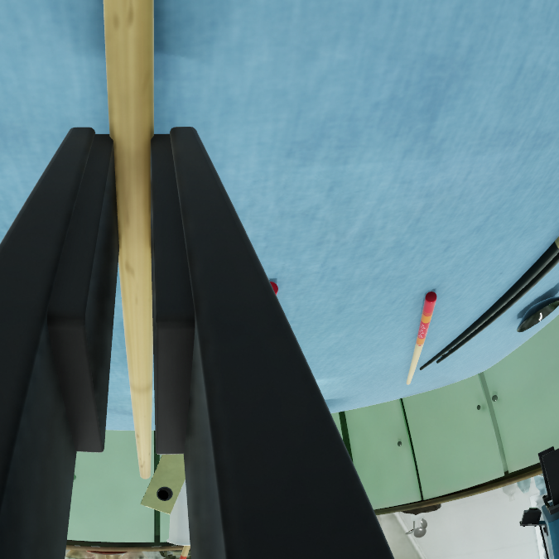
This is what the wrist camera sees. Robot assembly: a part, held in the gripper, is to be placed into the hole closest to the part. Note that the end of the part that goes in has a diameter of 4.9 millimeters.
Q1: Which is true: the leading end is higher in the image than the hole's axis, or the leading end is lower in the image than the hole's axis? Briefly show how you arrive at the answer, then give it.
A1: Leading end at (145, 475), hole at (164, 493)
Gap along the axis ≈ 32.1 mm
Pushed straight in, it lands at (146, 479)
Its miss has a component of 14.5 px up in the image
Scale that way ≈ 2.06 px/mm
Offset = 14.5 / 2.06 = 7.0 mm
Final answer: Higher
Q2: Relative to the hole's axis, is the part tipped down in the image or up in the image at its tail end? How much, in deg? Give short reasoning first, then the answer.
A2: Leading end at (145, 475)
50 mm back along its center line: (142, 422)
If it were straight, that would be at (143, 464)
The difference has a component of 42.7 px up in the image
At about 3.19 px/mm, that's 42.7 / 3.19 = 13.4 mm
Its tail end leans asin(13.4 / 50) = 16° that way, so its leading end points down in the image
Final answer: 16° up
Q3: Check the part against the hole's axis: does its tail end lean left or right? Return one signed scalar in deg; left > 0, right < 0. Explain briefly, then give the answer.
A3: Leading end at (145, 475)
50 mm back along its center line: (142, 422)
If it were straight, that would be at (143, 464)
The difference has a component of 1.1 px left
At about 3.52 px/mm, that's 1.1 / 3.52 = 0.3 mm
Its tail end leans asin(0.3 / 50) = 0° that way
Final answer: 0
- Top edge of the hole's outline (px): (164, 487)
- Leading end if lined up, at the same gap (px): (167, 491)
